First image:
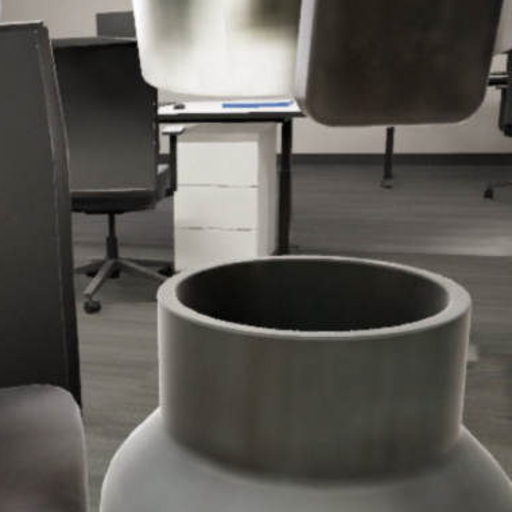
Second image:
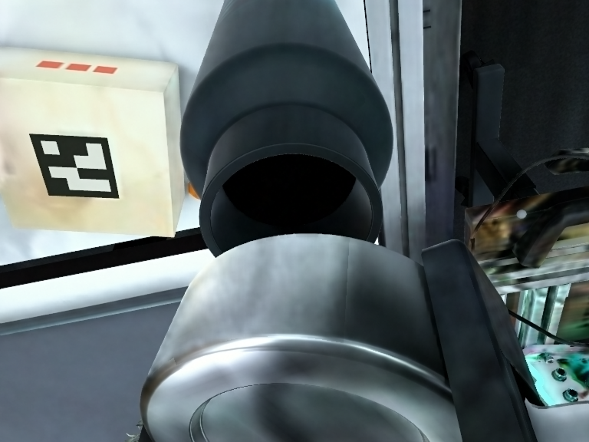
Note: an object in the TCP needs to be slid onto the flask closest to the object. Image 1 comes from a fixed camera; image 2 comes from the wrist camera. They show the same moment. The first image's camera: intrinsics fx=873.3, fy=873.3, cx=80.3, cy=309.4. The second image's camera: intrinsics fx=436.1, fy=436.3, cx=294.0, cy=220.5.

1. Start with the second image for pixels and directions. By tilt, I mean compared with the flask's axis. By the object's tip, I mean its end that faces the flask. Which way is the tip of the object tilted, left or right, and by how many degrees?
Right, 10 degrees
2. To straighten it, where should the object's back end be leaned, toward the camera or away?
It should be leaned away from the camera.
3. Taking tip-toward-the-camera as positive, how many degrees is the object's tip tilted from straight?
-2 degrees
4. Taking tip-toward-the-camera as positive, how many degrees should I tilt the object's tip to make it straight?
2 degrees
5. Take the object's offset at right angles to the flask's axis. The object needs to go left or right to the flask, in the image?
Left
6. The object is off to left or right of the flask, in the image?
Right
